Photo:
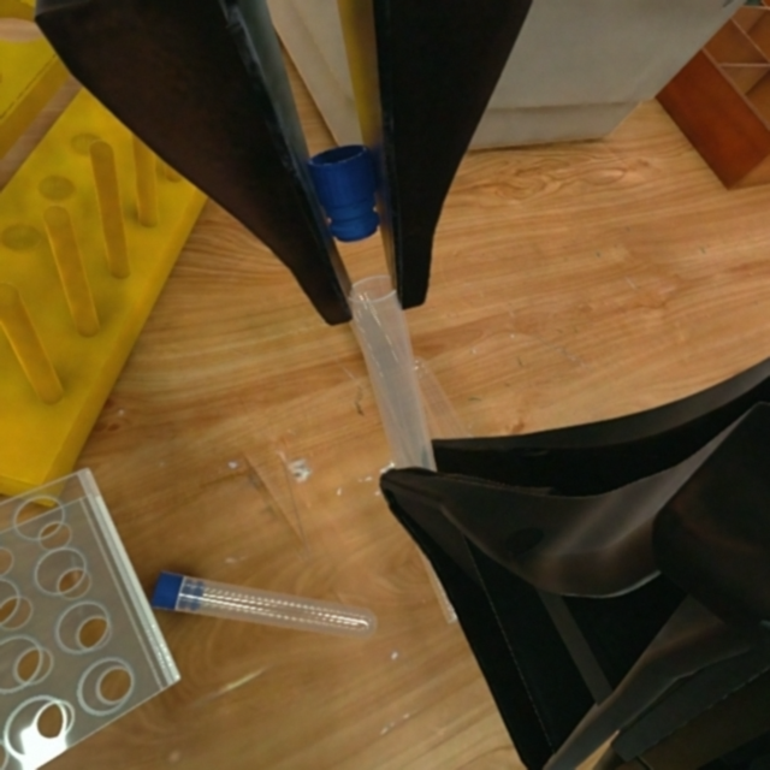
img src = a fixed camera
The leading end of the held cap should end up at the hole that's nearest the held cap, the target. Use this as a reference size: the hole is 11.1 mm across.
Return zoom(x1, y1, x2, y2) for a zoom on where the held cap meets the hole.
zoom(270, 100, 470, 300)
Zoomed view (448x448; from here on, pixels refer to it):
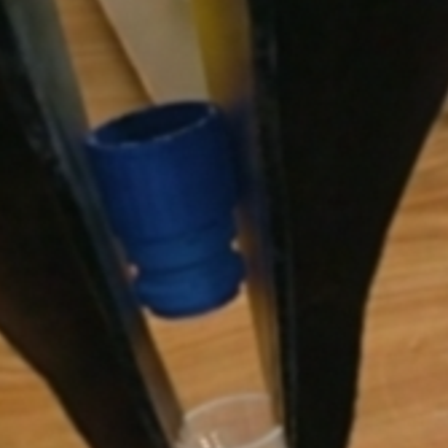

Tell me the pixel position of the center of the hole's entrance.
[230, 423]

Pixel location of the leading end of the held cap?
[194, 299]

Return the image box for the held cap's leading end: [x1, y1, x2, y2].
[140, 276, 249, 324]

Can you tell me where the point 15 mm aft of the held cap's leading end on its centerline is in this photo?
[156, 142]

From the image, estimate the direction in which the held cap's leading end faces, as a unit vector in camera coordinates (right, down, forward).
[0.20, 0.78, 0.59]

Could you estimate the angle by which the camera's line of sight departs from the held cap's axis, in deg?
69 deg

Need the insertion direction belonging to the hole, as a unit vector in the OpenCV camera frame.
[0.20, 0.78, 0.59]

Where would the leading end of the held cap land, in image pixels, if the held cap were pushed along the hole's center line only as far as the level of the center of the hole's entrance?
[222, 413]

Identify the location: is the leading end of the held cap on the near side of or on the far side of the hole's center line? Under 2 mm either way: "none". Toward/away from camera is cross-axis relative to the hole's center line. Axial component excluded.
far side

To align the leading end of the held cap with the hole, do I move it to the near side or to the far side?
near side

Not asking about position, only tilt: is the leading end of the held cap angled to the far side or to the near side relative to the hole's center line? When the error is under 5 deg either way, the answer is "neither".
neither
